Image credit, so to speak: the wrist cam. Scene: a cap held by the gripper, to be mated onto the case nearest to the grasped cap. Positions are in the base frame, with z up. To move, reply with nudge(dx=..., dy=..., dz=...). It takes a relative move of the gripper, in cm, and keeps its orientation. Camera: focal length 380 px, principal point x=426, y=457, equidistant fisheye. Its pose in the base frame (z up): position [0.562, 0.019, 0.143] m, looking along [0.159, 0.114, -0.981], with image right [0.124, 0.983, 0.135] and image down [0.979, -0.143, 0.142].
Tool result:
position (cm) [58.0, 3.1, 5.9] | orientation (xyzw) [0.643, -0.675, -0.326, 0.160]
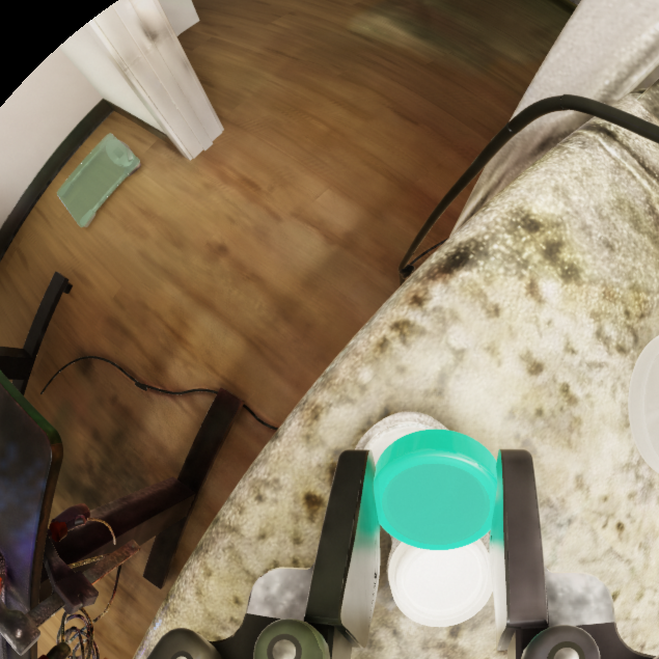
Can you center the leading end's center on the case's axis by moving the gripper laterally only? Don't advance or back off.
nudge(dx=-0.1, dy=-0.6, dz=0.0)
